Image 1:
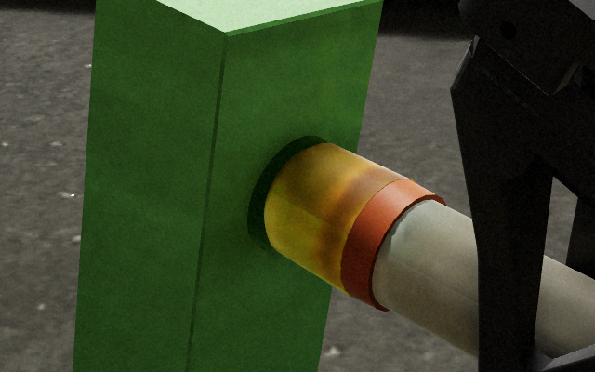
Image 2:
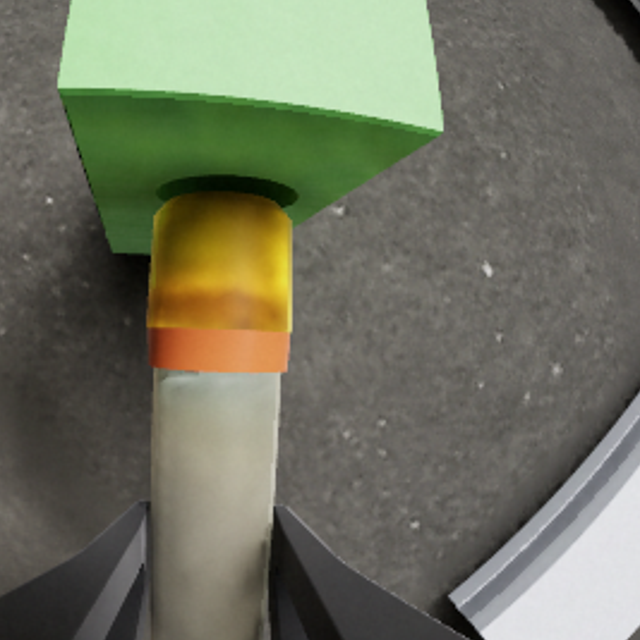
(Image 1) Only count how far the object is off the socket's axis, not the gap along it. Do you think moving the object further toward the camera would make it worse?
Yes

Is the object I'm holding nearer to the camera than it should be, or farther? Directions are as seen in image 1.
It's nearer than it should be.

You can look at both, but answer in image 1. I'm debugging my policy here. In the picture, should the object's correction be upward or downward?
Downward
